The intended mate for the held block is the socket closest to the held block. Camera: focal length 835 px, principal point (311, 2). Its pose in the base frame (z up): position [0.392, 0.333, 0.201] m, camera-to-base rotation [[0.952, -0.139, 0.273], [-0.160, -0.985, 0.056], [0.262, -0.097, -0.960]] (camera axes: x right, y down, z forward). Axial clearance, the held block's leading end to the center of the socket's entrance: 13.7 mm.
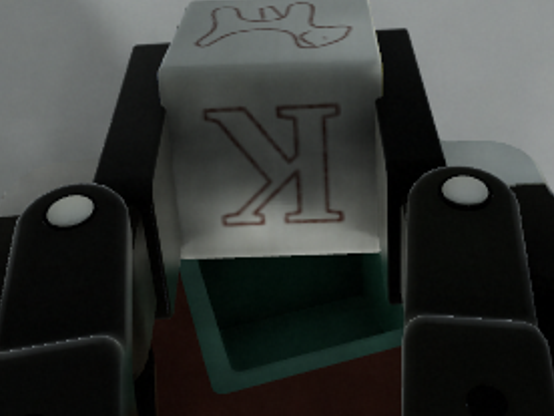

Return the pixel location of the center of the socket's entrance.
(304, 282)
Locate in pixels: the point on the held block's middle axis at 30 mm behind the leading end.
(273, 27)
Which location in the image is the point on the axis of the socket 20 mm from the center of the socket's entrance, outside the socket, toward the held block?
(298, 175)
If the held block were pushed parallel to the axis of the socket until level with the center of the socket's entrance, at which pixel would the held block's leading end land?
(289, 274)
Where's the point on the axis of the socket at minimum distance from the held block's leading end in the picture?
(300, 210)
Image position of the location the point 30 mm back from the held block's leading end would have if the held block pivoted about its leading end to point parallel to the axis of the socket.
(273, 28)
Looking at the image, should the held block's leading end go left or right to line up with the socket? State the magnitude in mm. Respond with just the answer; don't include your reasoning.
right, 2.5 mm
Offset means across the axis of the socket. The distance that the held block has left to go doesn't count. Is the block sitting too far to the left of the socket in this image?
Yes
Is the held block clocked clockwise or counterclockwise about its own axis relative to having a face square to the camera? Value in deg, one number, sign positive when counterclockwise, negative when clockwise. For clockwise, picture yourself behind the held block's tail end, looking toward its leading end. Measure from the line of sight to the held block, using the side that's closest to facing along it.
-4
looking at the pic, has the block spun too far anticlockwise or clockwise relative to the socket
clockwise
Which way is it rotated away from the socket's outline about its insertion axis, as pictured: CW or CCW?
CW
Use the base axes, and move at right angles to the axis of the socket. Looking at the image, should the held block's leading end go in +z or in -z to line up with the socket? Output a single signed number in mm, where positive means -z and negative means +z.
-2.8
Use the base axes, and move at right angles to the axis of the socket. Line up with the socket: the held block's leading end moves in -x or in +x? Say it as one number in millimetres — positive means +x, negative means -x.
1.7
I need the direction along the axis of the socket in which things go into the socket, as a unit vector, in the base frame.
[0.00, -0.92, -0.39]
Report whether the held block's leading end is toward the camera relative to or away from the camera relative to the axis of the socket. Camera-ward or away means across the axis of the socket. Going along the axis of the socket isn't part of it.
away
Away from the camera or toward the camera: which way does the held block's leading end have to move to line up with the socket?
toward
